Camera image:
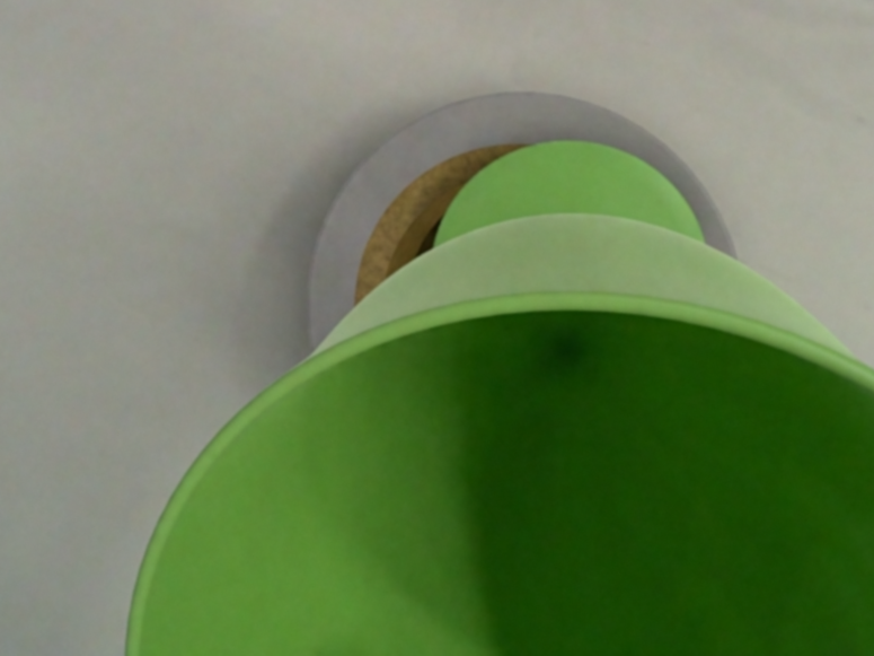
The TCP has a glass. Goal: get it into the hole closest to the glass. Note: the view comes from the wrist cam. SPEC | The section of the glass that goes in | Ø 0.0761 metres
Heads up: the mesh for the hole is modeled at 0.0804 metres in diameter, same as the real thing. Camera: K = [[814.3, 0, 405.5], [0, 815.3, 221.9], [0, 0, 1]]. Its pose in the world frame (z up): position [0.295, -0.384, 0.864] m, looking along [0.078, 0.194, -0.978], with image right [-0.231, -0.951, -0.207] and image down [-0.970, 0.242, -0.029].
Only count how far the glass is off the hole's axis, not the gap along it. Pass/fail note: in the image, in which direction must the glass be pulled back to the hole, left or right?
Left

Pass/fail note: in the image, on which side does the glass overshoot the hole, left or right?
Right

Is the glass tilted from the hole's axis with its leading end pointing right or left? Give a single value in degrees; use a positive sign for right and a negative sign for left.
-1.2

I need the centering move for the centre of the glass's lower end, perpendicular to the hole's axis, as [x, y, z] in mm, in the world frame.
[-6.2, 17.5, 0.0]

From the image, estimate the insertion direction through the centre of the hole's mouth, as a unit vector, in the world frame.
[0.00, 0.00, -1.00]

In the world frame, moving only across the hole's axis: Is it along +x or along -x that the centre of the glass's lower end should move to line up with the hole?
-x

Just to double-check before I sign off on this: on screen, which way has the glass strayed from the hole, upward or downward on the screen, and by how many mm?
Upward, 10.2 mm

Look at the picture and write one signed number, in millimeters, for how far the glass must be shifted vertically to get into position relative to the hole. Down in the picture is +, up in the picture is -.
+10.2 mm

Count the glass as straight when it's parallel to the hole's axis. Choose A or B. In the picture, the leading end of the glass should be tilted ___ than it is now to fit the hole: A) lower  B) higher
A

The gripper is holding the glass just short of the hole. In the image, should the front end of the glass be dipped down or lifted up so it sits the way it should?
down

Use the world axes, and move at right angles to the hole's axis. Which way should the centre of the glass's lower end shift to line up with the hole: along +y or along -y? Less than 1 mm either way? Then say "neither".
+y
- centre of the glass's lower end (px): (565, 275)
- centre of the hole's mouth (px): (513, 308)
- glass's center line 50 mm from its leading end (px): (567, 331)

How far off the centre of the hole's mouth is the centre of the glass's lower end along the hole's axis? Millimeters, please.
Can't tell exactly when looking along the axis: probably 0 to 21 mm. A side view would help.
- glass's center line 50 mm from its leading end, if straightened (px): (562, 283)
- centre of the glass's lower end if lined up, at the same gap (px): (510, 311)
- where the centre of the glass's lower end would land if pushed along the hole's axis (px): (566, 274)
